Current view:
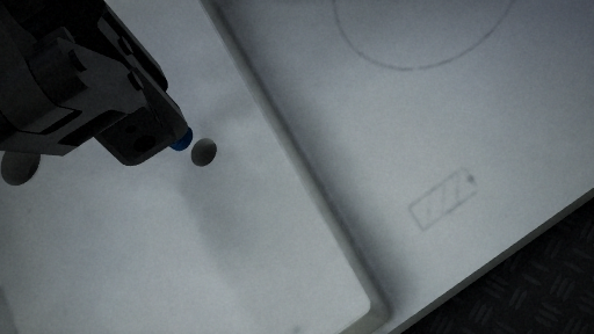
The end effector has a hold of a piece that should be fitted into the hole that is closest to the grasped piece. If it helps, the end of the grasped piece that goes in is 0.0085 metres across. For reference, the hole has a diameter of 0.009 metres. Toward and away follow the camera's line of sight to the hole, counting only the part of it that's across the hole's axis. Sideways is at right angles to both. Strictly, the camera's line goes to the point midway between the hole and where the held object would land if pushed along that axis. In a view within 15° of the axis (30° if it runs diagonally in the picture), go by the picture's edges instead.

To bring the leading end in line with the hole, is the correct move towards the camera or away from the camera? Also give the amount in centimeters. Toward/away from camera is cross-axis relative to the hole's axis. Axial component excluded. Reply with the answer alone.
Towards, 0.4 cm
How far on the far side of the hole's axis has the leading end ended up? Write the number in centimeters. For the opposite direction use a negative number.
0.4
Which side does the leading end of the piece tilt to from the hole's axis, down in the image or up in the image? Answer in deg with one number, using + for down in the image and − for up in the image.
3.5
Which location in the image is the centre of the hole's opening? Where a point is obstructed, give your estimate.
[203, 152]
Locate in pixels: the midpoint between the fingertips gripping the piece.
[135, 108]
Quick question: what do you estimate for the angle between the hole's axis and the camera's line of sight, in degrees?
38.4°
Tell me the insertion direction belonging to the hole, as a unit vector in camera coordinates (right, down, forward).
[0.47, 0.31, 0.83]
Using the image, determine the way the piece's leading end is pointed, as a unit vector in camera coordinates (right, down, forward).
[0.46, 0.38, 0.80]
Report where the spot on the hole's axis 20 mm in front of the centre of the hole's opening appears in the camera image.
[166, 130]
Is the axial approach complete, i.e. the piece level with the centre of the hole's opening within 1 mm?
No
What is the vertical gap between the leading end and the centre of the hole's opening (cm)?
0.7 cm
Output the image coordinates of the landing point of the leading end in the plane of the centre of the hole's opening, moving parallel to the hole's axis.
[194, 146]
